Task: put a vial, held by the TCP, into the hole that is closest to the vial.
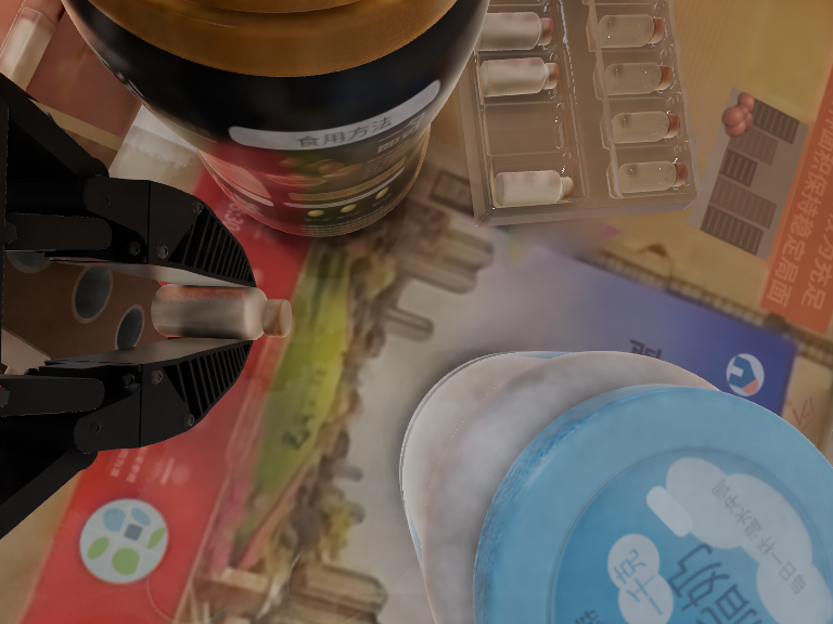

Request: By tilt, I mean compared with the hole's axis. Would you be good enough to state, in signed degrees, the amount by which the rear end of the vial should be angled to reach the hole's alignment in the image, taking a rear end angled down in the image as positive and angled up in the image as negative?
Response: +10°
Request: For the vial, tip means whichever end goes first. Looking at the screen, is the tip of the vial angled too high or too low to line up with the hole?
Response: Too low
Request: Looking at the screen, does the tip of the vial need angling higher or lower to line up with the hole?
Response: Higher
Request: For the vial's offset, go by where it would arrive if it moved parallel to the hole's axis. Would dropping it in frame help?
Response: No
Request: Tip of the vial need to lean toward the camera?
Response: Yes
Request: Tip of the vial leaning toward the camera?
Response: No
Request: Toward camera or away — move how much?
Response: 3.9 mm away from the camera.
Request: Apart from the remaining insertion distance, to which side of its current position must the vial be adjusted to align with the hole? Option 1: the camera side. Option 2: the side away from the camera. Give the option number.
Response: 2
